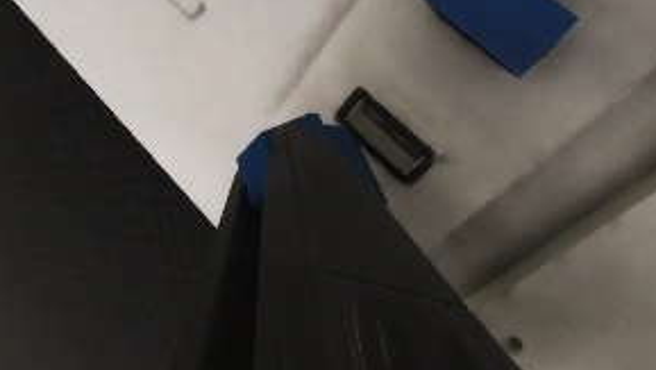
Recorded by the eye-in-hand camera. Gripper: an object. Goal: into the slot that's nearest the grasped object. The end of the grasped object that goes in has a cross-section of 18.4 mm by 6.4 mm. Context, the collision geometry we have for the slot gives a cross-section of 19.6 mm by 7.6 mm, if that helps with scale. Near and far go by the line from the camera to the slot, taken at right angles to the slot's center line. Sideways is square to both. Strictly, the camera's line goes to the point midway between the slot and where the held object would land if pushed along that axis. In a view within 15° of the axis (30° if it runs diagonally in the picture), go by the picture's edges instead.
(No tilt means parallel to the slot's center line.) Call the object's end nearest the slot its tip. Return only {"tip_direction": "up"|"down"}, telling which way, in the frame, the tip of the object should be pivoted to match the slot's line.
{"tip_direction": "up"}
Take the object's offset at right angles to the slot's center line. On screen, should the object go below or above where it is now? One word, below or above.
above
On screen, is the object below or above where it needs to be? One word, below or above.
below
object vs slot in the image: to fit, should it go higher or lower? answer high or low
high
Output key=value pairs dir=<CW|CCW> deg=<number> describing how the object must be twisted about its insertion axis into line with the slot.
dir=CCW deg=6
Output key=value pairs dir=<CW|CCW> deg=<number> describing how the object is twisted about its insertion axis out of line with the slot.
dir=CW deg=6
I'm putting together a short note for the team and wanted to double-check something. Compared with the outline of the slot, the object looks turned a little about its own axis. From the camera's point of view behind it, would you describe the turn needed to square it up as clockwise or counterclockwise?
Counterclockwise
